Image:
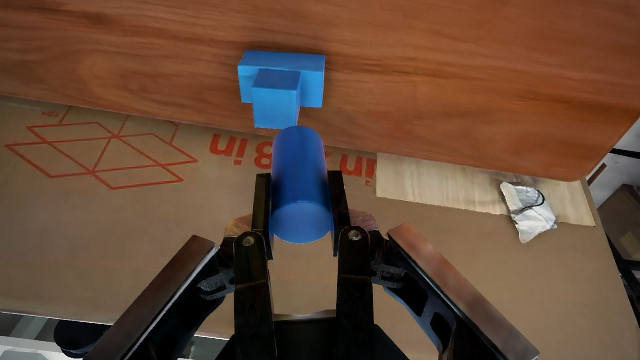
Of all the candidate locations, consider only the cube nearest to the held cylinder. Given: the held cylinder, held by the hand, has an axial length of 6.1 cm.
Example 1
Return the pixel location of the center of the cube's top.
[274, 110]
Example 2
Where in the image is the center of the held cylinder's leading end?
[297, 146]
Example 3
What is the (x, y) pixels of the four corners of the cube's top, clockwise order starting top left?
[250, 87], [296, 91], [296, 131], [253, 127]
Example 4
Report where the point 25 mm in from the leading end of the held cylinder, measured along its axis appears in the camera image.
[299, 173]
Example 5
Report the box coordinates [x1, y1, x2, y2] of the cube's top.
[250, 87, 296, 131]
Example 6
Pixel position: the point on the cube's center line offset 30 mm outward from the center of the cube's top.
[266, 136]
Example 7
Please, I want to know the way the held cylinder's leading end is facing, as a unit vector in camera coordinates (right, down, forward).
[-0.07, -0.66, 0.75]
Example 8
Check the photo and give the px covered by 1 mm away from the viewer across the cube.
1.3
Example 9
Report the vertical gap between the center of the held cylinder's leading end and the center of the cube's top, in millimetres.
34 mm
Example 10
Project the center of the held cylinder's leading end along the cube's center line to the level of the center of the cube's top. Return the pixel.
[303, 115]
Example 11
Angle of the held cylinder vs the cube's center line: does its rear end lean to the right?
yes
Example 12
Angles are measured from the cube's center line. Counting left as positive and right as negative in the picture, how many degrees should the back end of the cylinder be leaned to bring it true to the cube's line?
7°
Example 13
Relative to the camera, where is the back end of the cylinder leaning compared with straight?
Toward the camera
